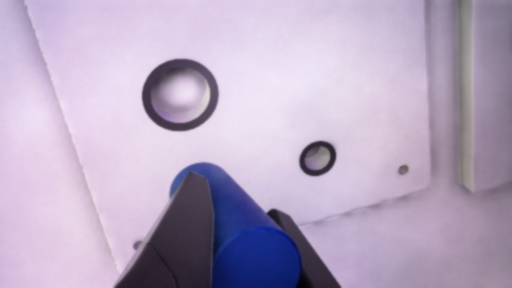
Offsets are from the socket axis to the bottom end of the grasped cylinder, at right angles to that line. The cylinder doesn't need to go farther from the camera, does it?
No, it doesn't.
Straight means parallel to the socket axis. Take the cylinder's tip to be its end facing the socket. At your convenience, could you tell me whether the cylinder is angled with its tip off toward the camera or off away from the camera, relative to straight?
Away
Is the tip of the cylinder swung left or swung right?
It's swung left.
